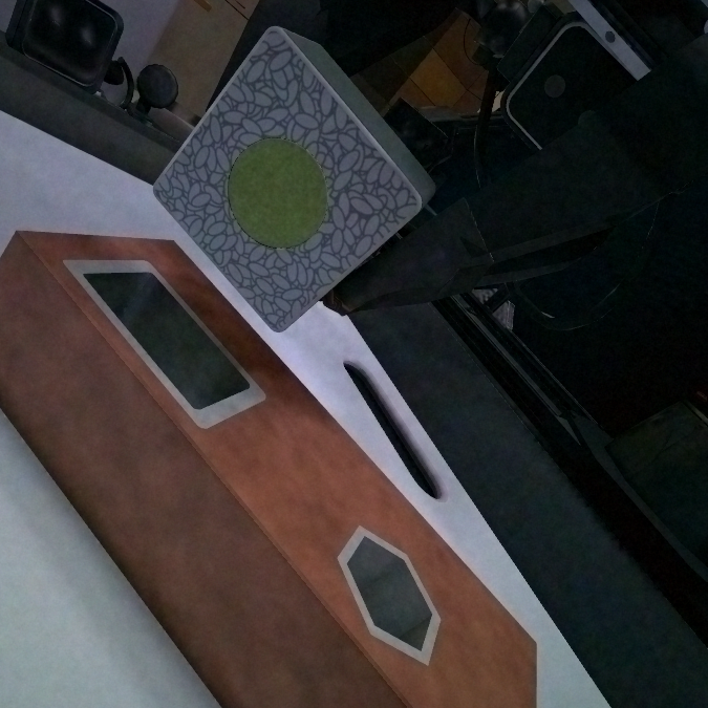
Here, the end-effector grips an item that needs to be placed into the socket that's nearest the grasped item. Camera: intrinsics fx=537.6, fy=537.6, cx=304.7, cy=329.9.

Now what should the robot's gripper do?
Swing the item's back end 5 degrees to the left and 8 degrees further from the camera, pivoting on its leading end. Turn it 13 degrees clockwise, as seen from its back end. Then guide it straight in.

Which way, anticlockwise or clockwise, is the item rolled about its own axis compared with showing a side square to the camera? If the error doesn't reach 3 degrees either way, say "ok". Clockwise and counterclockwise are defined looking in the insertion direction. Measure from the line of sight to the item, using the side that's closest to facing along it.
clockwise

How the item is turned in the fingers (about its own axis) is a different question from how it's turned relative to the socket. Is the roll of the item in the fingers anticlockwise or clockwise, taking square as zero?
anticlockwise
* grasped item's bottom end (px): x=235, y=253
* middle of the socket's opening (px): x=171, y=333
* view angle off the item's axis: 62 degrees
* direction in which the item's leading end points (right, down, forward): [-0.68, 0.56, 0.46]
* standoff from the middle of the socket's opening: 2.4 cm
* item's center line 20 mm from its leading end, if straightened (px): x=296, y=176
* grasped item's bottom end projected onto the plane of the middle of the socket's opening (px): x=171, y=333
